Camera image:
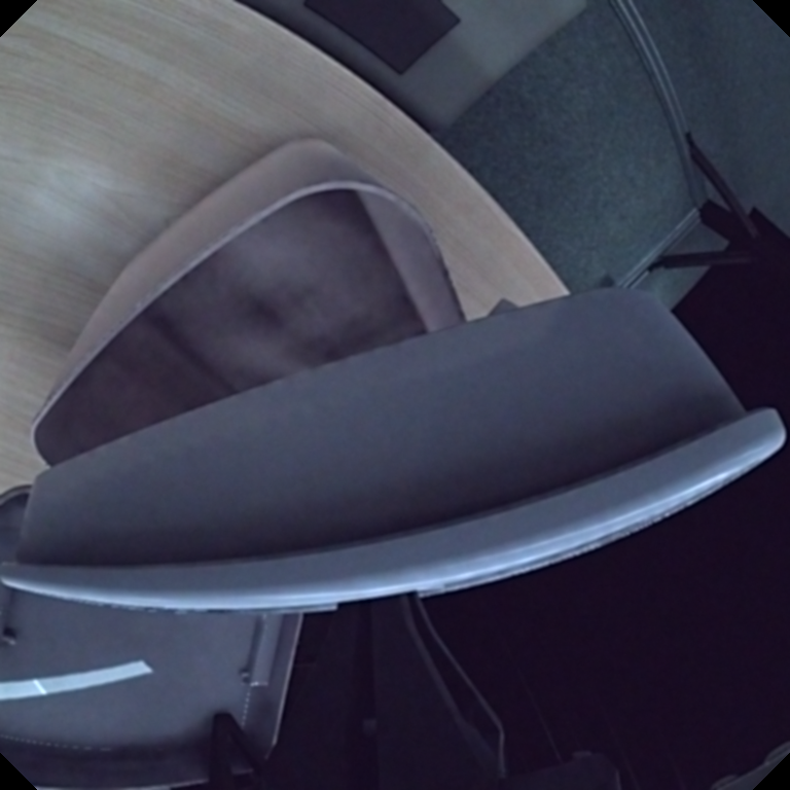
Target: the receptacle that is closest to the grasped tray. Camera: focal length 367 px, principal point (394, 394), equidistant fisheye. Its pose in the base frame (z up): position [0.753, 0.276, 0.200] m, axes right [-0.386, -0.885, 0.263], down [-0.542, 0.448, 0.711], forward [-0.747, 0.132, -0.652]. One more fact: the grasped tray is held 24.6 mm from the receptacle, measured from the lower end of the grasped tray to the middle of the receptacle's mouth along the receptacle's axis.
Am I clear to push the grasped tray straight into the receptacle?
No. Swing the grasped tray's tail end 5° right and 10° toward the camera, pivoting on its leading end. Turn it 6° counterclockwise, as seen from its tail end. Move the grasped tray 21.2 mm left and 7.9 mm away from the camera. Then slide it straight in.
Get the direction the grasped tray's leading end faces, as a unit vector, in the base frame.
[0.12, -0.15, -0.98]
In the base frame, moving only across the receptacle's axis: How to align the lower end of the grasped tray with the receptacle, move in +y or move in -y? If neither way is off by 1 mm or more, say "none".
+y
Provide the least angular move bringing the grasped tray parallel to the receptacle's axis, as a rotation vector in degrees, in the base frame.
[9, 7, 0]
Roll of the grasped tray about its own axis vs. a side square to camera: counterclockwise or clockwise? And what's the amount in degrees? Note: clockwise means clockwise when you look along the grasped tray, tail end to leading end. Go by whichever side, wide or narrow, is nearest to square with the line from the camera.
counterclockwise, 14°
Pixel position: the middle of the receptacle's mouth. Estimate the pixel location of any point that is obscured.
(328, 494)
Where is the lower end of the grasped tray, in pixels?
(390, 528)
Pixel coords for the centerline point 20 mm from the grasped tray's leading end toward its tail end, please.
(399, 578)
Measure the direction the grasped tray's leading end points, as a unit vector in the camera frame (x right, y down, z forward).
[-0.17, -0.83, 0.53]
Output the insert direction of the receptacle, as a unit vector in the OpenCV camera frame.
[-0.26, -0.71, 0.65]
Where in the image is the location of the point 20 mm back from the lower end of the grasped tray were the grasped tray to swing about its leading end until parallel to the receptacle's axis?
(404, 576)
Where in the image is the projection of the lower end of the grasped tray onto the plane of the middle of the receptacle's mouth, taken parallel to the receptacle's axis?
(375, 475)
